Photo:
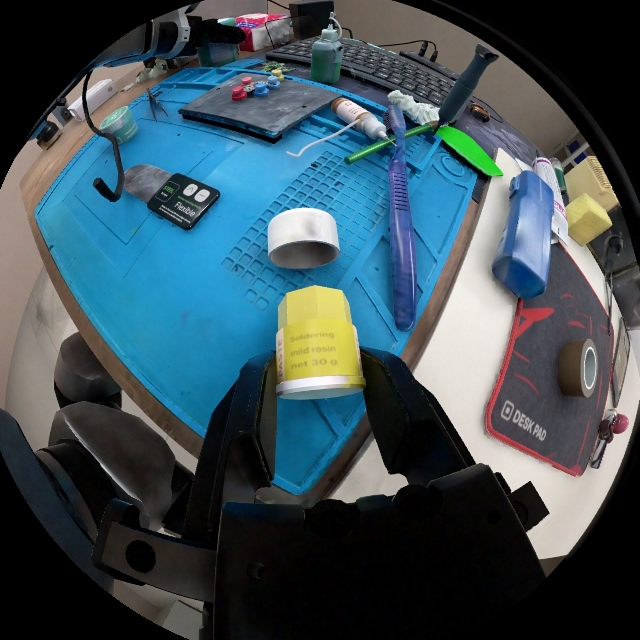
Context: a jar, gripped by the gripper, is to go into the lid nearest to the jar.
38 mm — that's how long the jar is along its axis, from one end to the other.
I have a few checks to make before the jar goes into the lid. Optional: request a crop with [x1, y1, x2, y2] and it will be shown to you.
[200, 160, 450, 410]
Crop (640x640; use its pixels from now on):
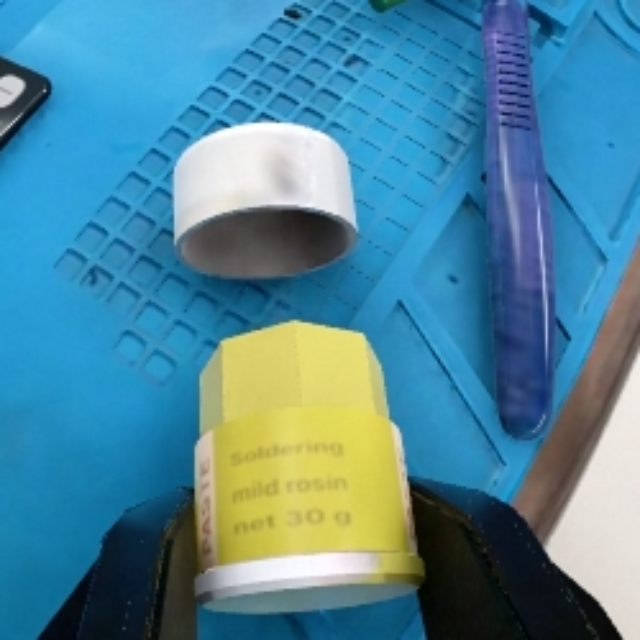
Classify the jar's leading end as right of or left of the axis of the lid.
Right
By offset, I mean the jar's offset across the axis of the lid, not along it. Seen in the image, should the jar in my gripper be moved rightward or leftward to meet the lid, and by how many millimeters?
Leftward, 3 mm
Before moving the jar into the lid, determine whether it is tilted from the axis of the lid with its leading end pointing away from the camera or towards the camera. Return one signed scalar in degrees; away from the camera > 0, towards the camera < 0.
16.3
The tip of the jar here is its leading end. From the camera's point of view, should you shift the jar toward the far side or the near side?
The far side
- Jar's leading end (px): (291, 370)
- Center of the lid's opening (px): (266, 247)
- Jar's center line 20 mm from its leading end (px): (300, 484)
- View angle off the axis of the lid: 66.6°
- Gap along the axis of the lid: 25 mm
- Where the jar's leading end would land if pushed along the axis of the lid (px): (279, 232)
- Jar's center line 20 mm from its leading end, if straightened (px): (301, 489)
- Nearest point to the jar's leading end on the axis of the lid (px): (276, 378)
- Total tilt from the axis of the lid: 16.3°
